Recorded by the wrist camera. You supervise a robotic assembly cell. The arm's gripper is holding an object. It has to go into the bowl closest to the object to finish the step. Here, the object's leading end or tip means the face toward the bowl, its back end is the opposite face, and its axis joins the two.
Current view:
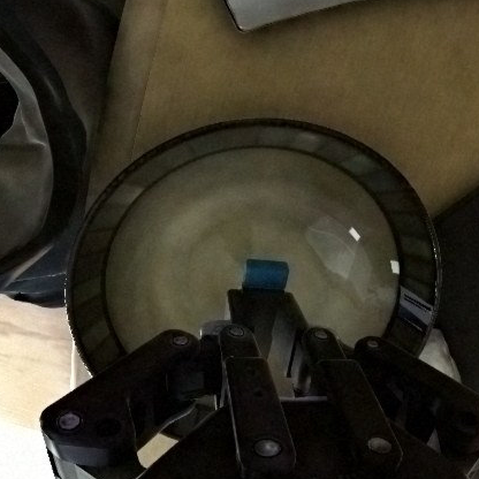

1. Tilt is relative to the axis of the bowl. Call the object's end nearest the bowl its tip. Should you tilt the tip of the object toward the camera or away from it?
away
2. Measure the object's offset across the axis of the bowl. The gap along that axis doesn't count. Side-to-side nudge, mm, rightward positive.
2.6 mm
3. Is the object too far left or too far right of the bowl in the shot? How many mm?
Left, 2.6 mm
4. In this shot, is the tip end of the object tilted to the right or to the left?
It's tilted to the right.
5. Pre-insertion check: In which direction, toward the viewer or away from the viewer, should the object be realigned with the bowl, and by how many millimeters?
Away from the viewer, 8.5 mm
